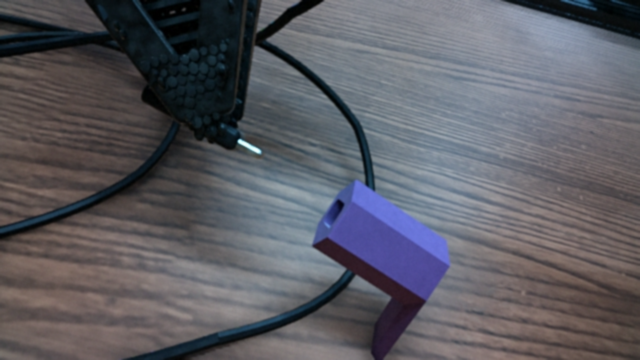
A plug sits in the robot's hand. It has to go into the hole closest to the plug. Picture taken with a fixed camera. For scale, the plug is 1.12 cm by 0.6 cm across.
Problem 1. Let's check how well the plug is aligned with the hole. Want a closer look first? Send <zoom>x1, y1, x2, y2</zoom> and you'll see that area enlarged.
<zoom>140, 20, 430, 310</zoom>
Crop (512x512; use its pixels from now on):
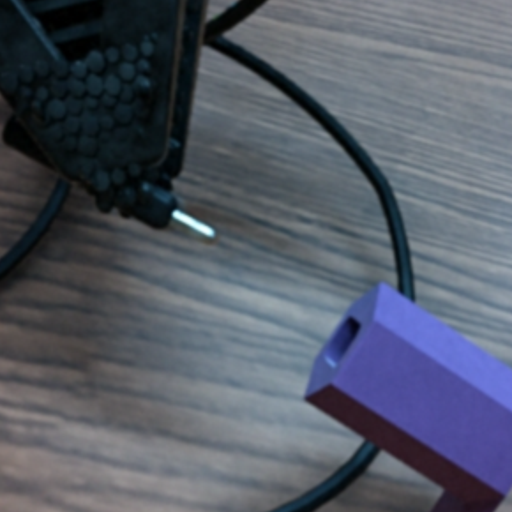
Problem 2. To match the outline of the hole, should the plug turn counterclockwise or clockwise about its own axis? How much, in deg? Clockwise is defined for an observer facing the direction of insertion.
clockwise, 0.3 degrees
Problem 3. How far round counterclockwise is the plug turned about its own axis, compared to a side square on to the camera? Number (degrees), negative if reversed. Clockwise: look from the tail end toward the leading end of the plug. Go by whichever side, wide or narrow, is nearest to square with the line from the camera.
-1.3
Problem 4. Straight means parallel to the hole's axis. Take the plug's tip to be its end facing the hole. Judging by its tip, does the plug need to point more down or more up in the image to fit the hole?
down
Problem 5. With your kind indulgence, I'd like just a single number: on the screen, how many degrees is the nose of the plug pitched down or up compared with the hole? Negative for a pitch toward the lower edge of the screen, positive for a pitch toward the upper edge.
+4.1°
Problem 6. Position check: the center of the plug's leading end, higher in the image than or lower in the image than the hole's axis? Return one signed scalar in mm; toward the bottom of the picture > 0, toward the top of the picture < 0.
-2.2
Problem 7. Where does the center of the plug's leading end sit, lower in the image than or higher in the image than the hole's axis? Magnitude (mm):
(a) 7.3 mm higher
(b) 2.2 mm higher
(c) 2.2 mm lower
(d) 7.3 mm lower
b
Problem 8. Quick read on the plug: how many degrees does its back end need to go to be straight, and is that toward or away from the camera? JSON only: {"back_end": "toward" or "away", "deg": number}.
{"back_end": "toward", "deg": 7.0}
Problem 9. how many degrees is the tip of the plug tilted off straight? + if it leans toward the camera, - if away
+7.0°
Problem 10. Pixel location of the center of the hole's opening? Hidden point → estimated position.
(342, 340)
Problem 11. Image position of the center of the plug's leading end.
(216, 241)
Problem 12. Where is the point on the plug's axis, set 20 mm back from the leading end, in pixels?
(102, 177)
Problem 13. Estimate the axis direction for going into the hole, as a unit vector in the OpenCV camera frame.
[0.82, 0.55, 0.16]
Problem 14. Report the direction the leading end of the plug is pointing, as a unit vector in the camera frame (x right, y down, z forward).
[0.87, 0.49, 0.04]
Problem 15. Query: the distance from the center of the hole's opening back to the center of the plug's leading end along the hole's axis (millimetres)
25.3 mm
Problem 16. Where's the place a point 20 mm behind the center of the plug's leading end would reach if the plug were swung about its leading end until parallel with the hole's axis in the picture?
(104, 167)
